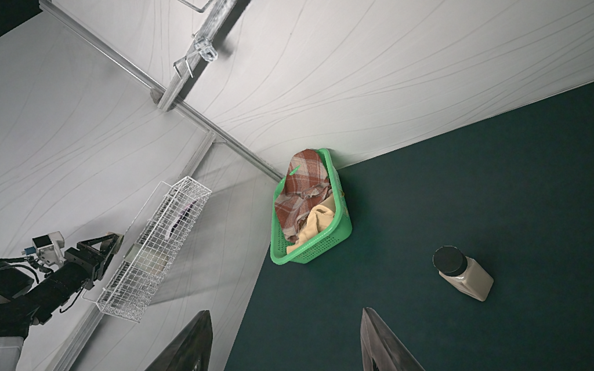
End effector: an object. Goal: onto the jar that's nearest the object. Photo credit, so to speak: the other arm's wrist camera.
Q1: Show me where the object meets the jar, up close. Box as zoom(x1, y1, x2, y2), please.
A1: zoom(70, 200, 170, 300)
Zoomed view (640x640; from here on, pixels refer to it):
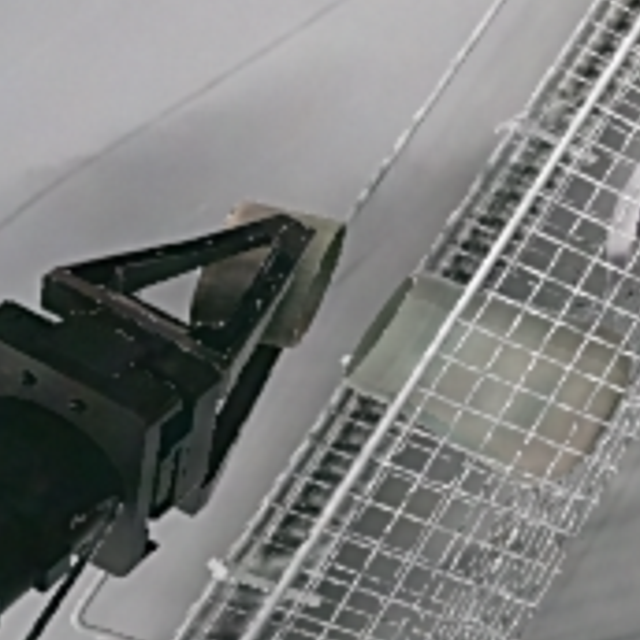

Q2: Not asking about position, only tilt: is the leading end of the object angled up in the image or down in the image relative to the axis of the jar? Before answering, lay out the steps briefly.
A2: Leading end at x=320, y=283
30 mm back along its center line: x=231, y=266
If it were straight, that would be at x=239, y=249
The difference has a component of 19.4 px down in the image
At about 2.99 px/mm, that's 19.4 / 2.99 = 6.5 mm
Its tail end leans asin(6.5 / 30) = 13° that way, so its leading end points up in the image
Final answer: up

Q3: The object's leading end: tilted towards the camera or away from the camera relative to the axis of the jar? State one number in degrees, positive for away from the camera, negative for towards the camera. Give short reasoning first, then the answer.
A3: If it were straight, the object would be seen about 86° from end-on
It's seen about 97° from end-on
Its tail end leans 97 - 86 = 11° away from the camera, so its leading end points towards the camera
Final answer: -11

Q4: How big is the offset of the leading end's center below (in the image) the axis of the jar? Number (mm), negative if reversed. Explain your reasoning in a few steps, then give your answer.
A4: Leading end at x=320, y=283, jar at x=378, y=325
Gap along the axis ≈ 24.6 mm
Pushed straight on, it lands at x=384, y=310
Its miss has a component of 15.7 px up in the image
Scale that way ≈ 2.88 px/mm
Offset = 15.7 / 2.88 = 5.5 mm
Final answer: -5.5
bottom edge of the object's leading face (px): x=294, y=348
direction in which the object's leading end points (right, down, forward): [0.87, 0.30, 0.38]
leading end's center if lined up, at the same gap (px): x=313, y=298
